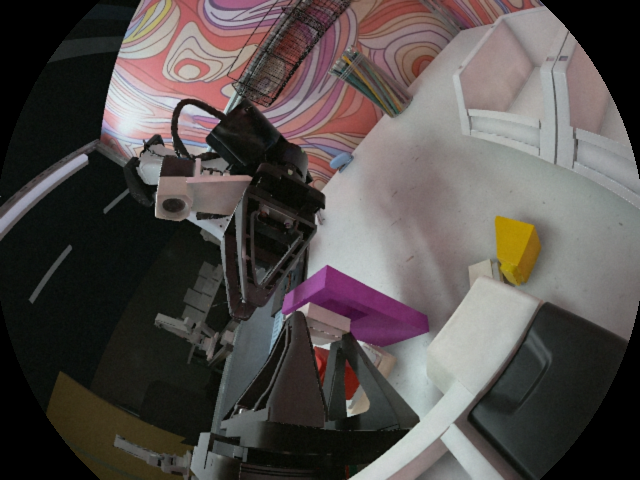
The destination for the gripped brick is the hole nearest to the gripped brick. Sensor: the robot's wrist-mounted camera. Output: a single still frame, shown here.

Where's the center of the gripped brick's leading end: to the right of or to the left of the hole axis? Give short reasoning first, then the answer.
Leading end at (317, 317), hole at (335, 314)
Gap along the axis ≈ 4.7 mm
Pushed straight in, it lands at (318, 311)
Its miss has a component of 17.3 px left
Scale that way ≈ 1.46 px/mm
Offset = 17.3 / 1.46 = 11.8 mm
Answer: left
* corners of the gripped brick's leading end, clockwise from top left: (286, 315), (309, 301), (350, 318), (323, 330)
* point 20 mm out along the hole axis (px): (332, 341)
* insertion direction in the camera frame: [0.11, -0.72, 0.69]
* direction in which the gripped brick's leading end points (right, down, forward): [0.14, -0.71, 0.69]
